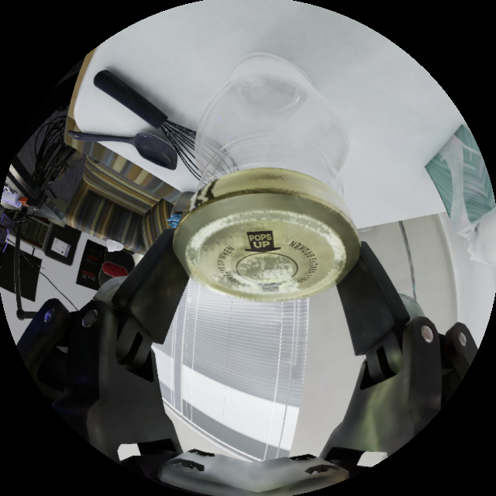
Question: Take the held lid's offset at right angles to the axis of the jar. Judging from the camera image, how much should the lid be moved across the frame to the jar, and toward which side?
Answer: 1.3 mm toward the right
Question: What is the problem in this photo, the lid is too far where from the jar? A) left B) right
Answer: A
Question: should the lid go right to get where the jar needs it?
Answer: yes
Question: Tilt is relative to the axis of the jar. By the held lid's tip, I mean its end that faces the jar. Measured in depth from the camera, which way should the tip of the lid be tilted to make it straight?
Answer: Toward the camera
